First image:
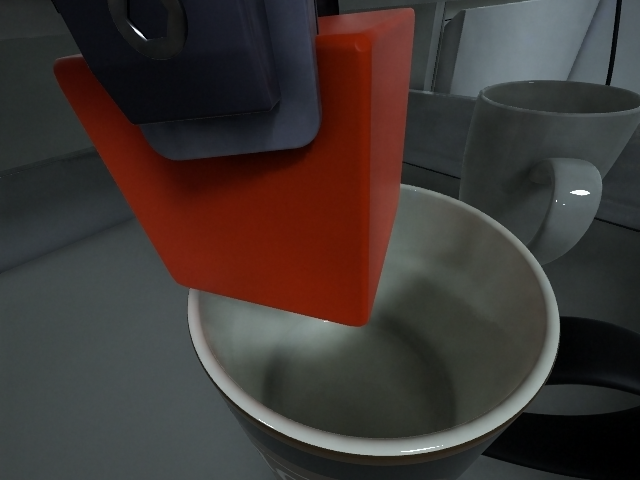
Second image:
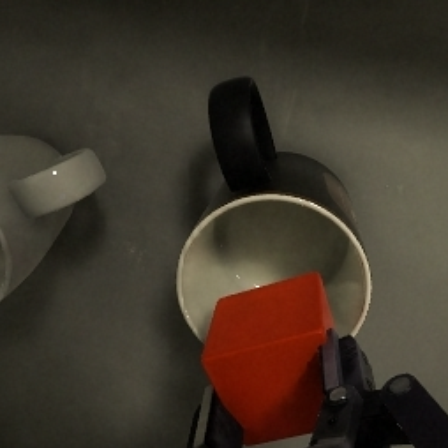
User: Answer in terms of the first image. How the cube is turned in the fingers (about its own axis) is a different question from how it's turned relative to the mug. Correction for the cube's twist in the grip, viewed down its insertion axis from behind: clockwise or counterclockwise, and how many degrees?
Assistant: Counterclockwise 14°

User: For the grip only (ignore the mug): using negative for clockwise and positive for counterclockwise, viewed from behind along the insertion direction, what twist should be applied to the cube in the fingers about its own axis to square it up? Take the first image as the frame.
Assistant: 14°

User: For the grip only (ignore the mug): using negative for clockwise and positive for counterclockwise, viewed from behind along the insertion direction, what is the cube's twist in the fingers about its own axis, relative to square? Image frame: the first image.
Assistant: -14°

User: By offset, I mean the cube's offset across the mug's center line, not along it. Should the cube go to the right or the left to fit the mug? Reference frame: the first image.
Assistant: It should go to the right.

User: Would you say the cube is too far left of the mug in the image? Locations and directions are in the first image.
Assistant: Yes

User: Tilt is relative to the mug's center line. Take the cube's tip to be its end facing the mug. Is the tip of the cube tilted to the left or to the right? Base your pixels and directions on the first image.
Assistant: The tip is tilted to the right.

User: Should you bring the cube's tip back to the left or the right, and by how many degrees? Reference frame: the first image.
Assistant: The left, 2°

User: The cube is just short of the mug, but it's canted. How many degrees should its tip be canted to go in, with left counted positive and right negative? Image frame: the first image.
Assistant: +2°

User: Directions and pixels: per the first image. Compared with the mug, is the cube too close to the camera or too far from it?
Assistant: Too far

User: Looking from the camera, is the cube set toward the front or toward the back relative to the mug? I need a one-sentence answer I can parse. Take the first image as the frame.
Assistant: It is set toward the back.

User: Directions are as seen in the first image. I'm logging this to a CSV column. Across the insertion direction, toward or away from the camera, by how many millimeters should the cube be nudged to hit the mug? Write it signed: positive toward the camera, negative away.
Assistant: 6.3
